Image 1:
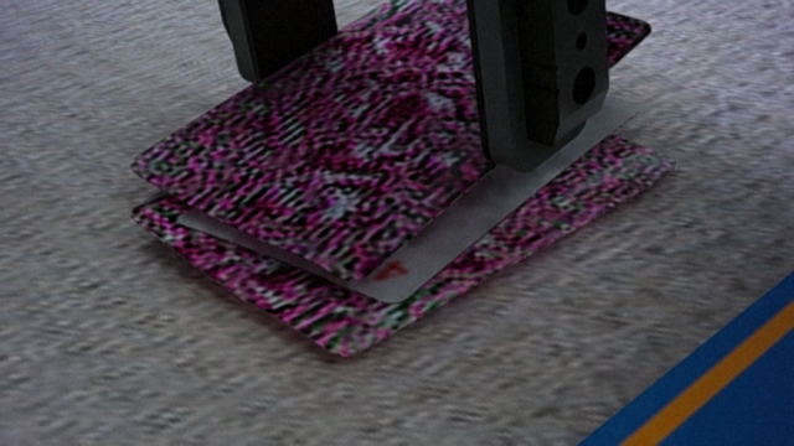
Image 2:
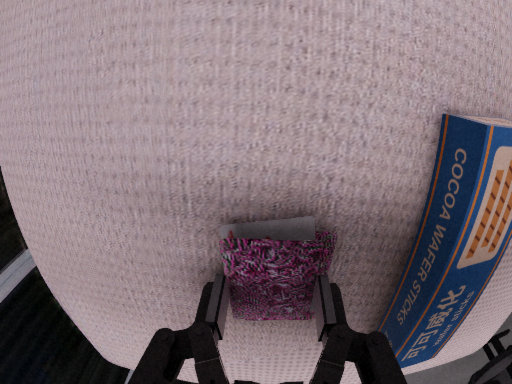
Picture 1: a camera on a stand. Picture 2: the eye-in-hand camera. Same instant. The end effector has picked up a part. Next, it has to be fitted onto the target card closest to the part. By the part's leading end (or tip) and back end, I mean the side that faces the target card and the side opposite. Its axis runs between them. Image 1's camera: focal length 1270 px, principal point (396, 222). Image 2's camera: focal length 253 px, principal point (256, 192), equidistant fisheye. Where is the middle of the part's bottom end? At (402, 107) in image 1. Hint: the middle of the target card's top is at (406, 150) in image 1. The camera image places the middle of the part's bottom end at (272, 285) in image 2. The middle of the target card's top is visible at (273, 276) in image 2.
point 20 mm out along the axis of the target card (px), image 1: (403, 52)
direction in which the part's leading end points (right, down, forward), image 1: [0.14, 0.78, 0.61]
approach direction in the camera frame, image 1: [0.04, 0.87, 0.49]
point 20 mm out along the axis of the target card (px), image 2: (273, 298)
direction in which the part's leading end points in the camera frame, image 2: [0.02, -0.56, 0.83]
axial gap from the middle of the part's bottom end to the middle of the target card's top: 9 mm
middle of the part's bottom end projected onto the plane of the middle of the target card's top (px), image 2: (272, 276)
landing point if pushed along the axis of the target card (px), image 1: (404, 149)
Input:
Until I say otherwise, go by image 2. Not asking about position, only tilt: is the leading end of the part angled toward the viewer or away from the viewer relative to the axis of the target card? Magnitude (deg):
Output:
10 degrees toward
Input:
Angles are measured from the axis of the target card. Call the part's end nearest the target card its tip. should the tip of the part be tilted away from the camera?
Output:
yes
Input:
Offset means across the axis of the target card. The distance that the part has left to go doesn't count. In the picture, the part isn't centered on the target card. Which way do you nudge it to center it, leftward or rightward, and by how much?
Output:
Rightward, 1 mm
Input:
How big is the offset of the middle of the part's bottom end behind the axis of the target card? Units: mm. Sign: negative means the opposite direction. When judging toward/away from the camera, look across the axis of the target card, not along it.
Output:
0
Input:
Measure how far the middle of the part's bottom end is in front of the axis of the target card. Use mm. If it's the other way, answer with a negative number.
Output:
0
